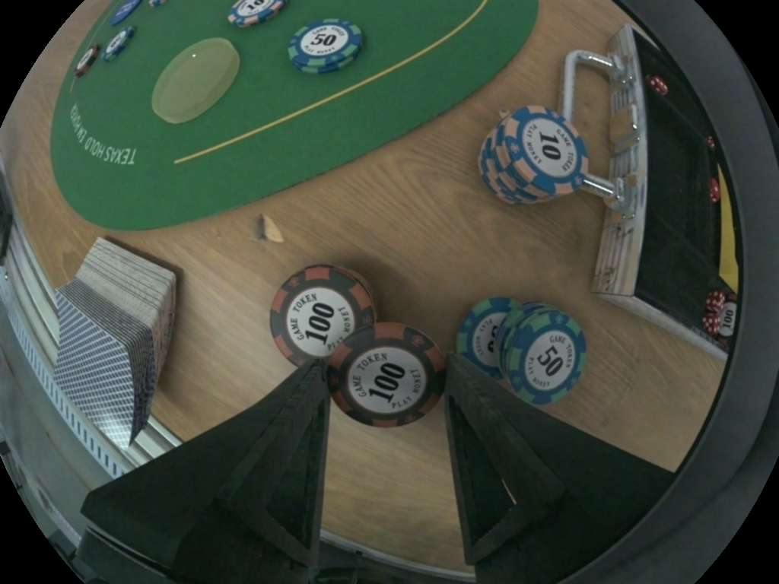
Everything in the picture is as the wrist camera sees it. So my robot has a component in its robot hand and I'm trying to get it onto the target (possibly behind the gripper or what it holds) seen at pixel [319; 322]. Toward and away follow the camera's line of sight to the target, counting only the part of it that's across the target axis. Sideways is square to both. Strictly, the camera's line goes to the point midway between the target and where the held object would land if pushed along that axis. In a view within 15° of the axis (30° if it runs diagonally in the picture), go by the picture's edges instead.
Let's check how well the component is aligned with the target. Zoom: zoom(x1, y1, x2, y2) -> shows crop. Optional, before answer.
zoom(170, 200, 520, 550)
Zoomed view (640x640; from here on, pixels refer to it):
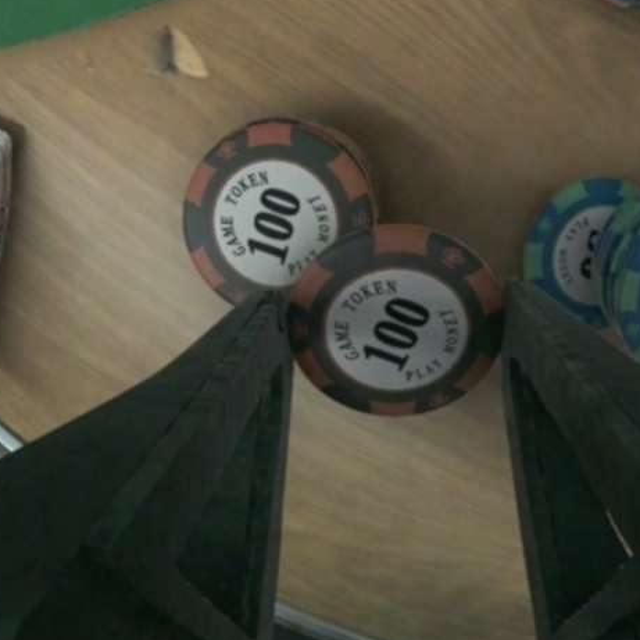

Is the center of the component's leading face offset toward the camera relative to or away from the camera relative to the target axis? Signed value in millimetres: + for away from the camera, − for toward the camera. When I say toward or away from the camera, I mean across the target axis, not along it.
5
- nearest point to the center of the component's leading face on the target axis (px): (262, 233)
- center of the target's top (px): (273, 224)

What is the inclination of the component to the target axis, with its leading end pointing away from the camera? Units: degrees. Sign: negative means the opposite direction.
-9

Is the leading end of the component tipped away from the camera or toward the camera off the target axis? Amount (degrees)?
9° toward
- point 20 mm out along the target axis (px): (246, 244)

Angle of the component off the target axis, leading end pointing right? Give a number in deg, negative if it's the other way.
-5

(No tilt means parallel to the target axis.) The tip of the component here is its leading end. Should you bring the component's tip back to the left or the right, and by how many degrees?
The right, 5°

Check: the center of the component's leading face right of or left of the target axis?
right

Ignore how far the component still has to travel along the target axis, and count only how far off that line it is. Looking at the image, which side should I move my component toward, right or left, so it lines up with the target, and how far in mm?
Left, 29 mm
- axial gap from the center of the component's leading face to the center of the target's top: 9 mm
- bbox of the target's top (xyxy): [181, 123, 374, 320]
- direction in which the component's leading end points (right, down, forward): [-0.03, -0.23, 0.97]
